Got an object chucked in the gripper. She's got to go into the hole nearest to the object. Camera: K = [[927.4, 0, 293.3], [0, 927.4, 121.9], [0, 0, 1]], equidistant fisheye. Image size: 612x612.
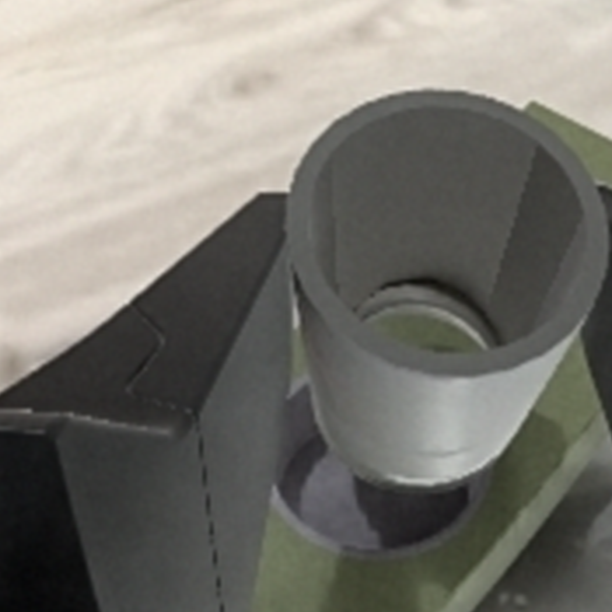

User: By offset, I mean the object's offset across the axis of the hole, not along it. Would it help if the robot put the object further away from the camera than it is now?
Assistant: No

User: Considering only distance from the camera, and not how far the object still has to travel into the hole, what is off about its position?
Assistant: It is too far from the camera

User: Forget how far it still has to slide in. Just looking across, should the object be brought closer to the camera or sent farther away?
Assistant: closer

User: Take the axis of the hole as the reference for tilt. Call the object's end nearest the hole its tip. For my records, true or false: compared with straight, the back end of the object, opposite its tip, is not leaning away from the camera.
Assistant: True

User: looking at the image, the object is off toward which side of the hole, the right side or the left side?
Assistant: the right side

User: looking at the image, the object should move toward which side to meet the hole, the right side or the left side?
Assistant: the left side
